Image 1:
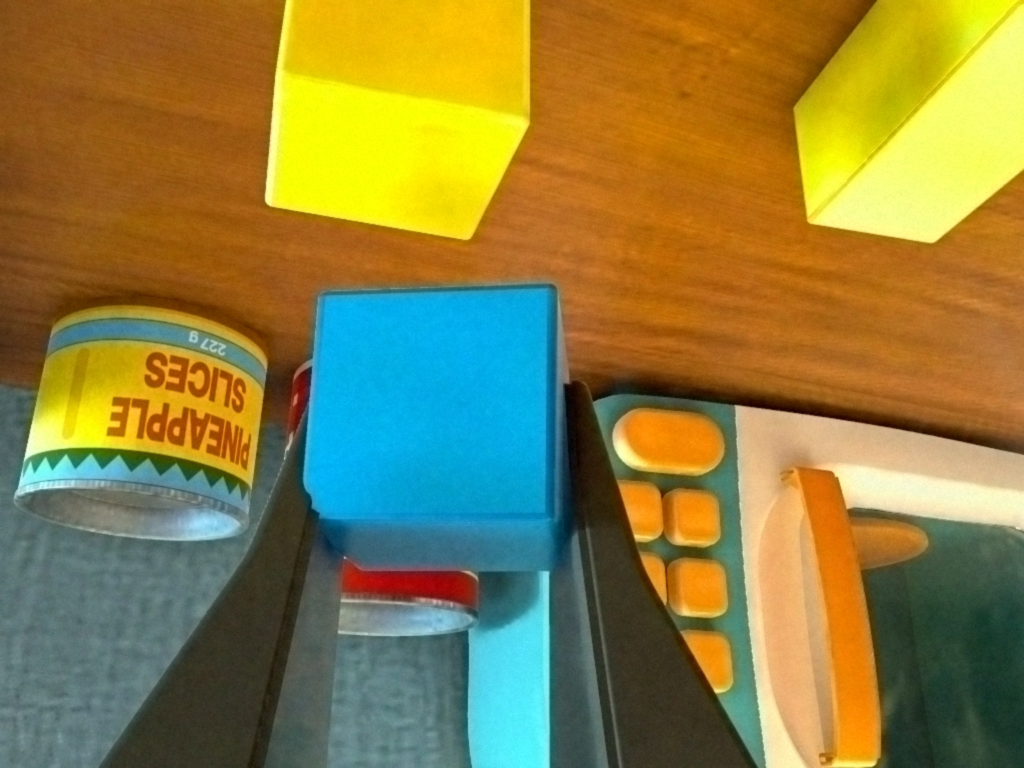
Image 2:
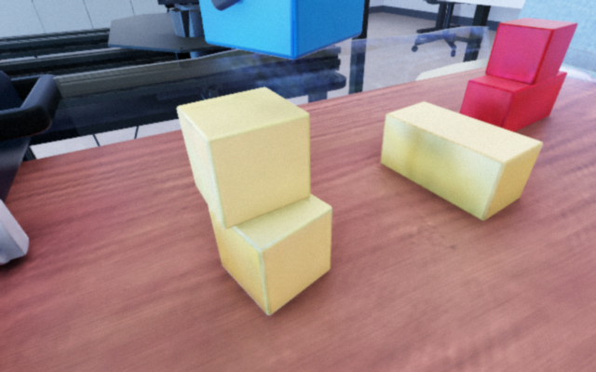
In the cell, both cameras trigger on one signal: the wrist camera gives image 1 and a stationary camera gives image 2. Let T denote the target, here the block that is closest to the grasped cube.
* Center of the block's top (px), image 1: (387, 169)
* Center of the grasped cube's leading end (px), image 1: (454, 333)
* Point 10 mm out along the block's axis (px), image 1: (382, 234)
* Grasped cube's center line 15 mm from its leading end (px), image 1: (448, 439)
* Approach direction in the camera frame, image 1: [0.02, -0.92, 0.40]
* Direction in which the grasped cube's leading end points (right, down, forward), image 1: [0.02, -0.93, 0.37]
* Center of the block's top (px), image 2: (240, 108)
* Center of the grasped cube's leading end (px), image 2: (285, 39)
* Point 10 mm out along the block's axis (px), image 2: (235, 73)
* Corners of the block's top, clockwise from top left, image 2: (174, 105), (265, 85), (313, 112), (205, 141)
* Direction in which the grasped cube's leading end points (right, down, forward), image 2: [0.01, 0.81, 0.59]
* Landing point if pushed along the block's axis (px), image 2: (288, 108)
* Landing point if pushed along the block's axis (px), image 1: (459, 216)
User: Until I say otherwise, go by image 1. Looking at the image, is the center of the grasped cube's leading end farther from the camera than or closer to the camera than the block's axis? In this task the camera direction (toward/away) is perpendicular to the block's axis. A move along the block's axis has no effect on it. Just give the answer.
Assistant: Farther
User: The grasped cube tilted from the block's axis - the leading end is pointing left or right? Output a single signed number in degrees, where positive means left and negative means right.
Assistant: 0
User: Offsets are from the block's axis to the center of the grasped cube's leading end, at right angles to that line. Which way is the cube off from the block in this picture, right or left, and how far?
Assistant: Right, 10.1 mm
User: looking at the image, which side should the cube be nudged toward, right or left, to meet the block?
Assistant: left
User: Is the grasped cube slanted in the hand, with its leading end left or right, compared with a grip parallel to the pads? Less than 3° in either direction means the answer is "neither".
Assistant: neither
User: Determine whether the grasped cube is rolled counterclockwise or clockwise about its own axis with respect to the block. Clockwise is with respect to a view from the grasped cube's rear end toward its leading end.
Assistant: Counterclockwise
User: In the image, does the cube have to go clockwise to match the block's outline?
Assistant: Yes.
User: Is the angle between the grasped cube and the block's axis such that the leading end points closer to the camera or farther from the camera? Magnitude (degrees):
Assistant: 2° closer
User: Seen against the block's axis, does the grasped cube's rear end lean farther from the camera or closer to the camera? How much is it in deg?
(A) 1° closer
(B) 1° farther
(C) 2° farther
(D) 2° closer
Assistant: C
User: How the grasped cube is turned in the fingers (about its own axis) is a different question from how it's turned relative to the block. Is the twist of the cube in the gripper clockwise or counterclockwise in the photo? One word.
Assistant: counterclockwise
